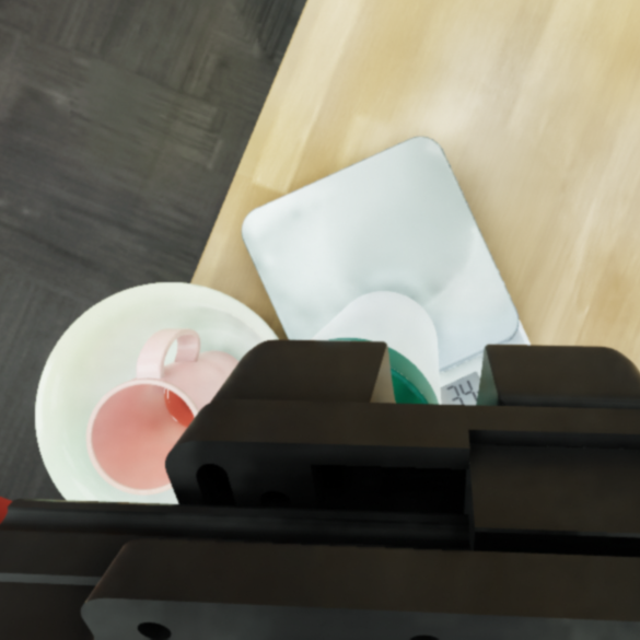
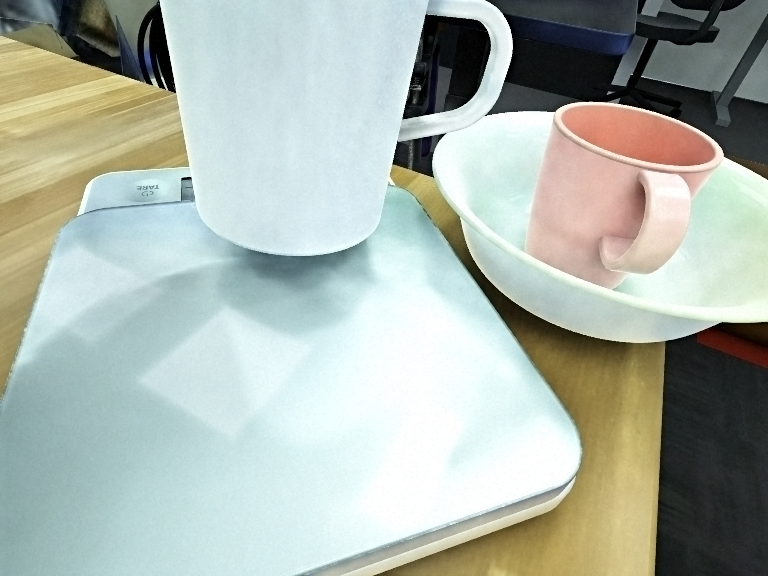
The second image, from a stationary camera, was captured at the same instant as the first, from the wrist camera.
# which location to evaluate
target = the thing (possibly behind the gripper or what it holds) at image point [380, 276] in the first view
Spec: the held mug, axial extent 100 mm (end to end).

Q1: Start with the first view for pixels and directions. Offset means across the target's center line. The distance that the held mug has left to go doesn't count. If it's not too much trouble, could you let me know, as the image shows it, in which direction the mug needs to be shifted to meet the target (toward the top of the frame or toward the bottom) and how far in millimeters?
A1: Toward the top of the frame, 38.4 mm
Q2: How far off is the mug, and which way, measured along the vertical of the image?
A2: 38.4 mm toward the bottom
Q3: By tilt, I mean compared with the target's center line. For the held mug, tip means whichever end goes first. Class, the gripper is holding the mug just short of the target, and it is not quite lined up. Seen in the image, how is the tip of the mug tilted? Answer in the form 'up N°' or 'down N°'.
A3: up 4°
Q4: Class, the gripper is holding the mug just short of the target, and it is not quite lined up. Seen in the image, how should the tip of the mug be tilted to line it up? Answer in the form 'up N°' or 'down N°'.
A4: down 4°
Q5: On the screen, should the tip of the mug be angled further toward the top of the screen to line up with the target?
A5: No
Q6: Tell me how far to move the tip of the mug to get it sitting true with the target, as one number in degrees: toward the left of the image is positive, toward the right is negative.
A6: 4°
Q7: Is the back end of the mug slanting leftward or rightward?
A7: It slants leftward.
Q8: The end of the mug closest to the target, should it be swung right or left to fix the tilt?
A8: It should be swung left.
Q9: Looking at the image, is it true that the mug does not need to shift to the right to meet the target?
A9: Yes
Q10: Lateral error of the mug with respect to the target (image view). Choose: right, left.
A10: Right
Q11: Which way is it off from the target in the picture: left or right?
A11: Right
